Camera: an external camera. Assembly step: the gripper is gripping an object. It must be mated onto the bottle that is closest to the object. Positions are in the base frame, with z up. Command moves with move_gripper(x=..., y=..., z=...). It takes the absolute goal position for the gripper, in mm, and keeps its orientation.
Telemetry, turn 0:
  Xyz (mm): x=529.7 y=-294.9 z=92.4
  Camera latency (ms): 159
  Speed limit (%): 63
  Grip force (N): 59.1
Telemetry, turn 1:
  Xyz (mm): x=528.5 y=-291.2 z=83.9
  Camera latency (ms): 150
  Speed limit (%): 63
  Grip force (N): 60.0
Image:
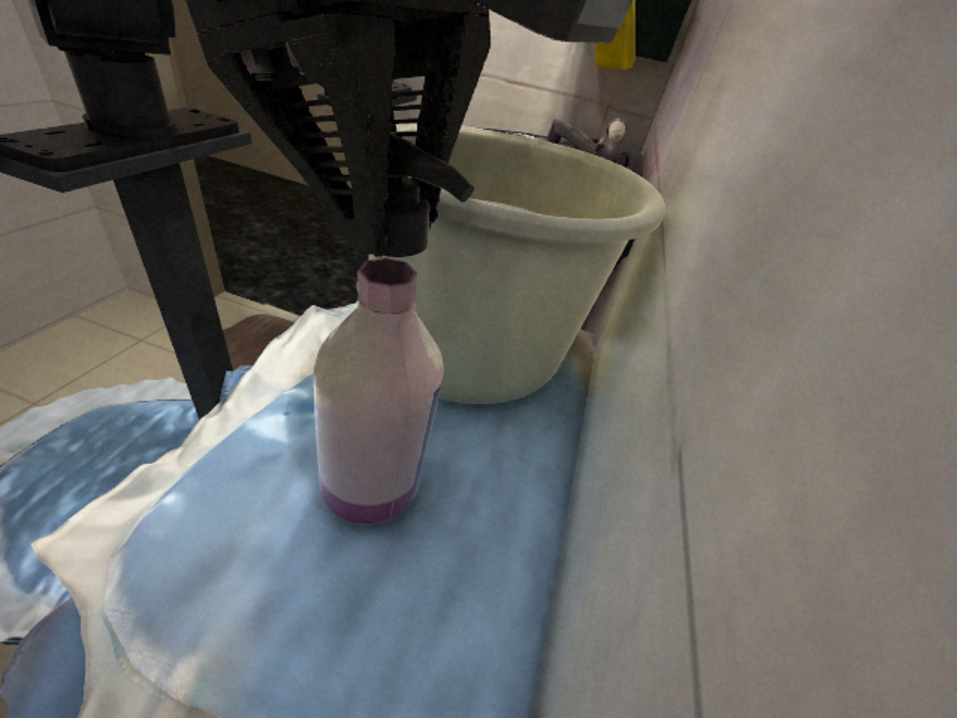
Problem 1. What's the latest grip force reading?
60.0 N
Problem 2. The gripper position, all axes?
x=528.5 y=-291.2 z=83.9
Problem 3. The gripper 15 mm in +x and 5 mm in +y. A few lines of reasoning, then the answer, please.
Now at x=528.5 y=-291.2 z=83.9
Move by x=15.0 y=5.0 z=0.0
x: 528.5 + 15.0 = 543.5
y: -291.2 + 5.0 = -286.2
z: 83.9 + 0.0 = 83.9
Answer: move_gripper(x=543.5, y=-286.2, z=83.9)
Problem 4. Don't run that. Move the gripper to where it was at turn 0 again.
move_gripper(x=529.7, y=-294.9, z=92.4)
